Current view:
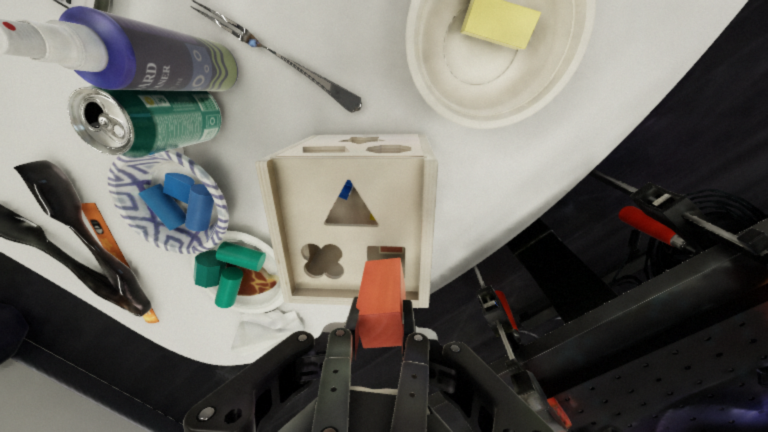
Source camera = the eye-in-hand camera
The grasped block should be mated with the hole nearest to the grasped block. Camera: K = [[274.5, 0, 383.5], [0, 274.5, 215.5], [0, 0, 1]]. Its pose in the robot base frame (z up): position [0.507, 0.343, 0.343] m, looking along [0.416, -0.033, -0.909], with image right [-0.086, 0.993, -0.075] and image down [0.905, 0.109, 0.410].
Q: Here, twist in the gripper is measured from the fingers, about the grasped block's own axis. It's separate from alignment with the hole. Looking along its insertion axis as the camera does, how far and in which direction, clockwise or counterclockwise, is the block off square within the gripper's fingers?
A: It's 11° counterclockwise off square in the fingers.

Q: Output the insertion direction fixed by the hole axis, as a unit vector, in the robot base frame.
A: [0.00, 0.00, -1.00]

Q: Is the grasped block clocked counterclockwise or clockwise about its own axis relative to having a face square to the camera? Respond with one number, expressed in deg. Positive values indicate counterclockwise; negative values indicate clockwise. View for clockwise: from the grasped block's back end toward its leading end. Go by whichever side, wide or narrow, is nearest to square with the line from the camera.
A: 13

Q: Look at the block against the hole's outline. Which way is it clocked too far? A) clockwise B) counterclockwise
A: B

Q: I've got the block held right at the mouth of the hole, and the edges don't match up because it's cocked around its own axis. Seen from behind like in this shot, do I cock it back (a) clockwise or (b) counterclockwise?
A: a

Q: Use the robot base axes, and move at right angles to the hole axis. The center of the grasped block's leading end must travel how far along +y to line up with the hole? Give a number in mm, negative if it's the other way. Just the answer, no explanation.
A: -0.7

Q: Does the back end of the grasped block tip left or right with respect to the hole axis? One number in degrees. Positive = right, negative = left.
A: 2

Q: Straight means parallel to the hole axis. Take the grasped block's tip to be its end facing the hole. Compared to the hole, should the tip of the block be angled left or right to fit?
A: Right.

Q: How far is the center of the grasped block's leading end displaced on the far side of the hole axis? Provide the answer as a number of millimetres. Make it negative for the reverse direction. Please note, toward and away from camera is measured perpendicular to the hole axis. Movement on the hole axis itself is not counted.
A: -7.6

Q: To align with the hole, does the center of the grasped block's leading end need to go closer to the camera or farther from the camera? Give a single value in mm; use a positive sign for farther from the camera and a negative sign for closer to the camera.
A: 7.6

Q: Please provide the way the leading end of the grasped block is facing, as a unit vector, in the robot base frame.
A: [0.00, -0.03, -1.00]

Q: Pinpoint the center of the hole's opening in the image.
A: (386, 262)

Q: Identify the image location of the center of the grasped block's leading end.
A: (385, 273)

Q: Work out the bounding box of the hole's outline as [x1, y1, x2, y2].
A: [366, 245, 405, 278]

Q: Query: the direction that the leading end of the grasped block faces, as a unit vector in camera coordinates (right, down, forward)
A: [0.05, -0.41, 0.91]

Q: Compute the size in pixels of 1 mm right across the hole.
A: 1.1

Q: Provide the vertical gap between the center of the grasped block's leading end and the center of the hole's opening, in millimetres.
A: 26.7 mm

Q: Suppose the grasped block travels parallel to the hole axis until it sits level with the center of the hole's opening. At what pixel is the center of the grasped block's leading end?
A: (387, 255)

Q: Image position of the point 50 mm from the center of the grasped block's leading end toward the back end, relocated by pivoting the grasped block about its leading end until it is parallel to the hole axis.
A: (380, 319)
